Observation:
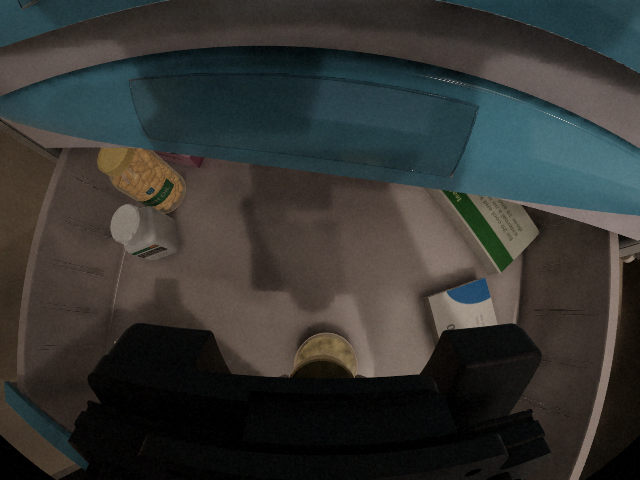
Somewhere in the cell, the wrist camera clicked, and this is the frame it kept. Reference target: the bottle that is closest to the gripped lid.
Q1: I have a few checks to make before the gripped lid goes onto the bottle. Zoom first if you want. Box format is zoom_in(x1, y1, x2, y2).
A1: zoom_in(270, 340, 370, 440)
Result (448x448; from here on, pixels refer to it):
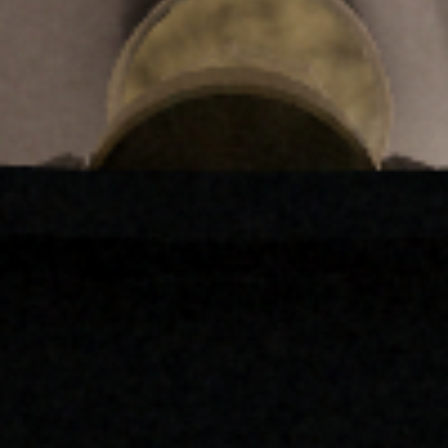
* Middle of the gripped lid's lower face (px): (230, 206)
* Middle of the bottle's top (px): (243, 148)
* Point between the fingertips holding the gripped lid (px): (223, 185)
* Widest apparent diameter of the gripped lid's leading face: 298 px
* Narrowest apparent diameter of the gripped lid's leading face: 270 px
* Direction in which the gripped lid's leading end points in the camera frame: [-0.01, 0.16, 0.99]
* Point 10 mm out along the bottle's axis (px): (240, 164)

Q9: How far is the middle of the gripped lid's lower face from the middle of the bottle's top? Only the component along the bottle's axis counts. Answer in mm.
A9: Hard to tell from nearly end-on: about 25 to 46 mm. A look from the side would settle it.
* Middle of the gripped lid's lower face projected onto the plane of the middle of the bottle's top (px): (242, 145)

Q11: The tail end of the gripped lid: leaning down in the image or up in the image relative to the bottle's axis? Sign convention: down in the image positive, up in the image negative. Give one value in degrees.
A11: 3
